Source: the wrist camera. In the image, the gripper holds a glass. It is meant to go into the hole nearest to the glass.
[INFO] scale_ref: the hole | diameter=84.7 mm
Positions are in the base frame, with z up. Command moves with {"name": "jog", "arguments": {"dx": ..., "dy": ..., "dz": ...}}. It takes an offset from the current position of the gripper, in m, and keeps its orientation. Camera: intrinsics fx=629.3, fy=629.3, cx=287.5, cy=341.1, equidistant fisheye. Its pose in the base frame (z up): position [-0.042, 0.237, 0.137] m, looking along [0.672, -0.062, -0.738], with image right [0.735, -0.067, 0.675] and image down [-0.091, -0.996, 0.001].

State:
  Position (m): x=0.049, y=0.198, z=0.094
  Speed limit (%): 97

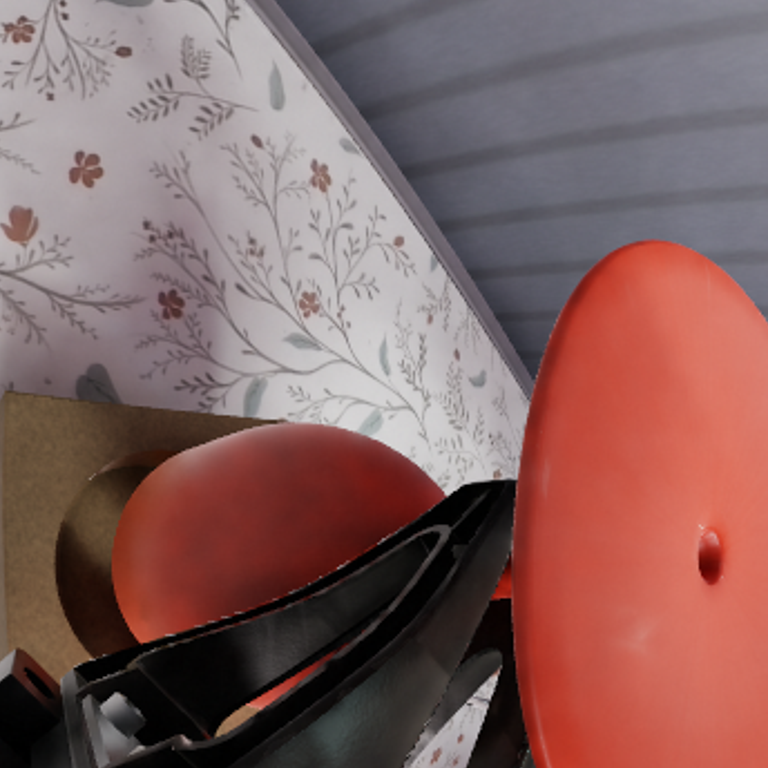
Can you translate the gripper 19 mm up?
{"name": "jog", "arguments": {"dx": 0.000, "dy": 0.000, "dz": 0.019}}
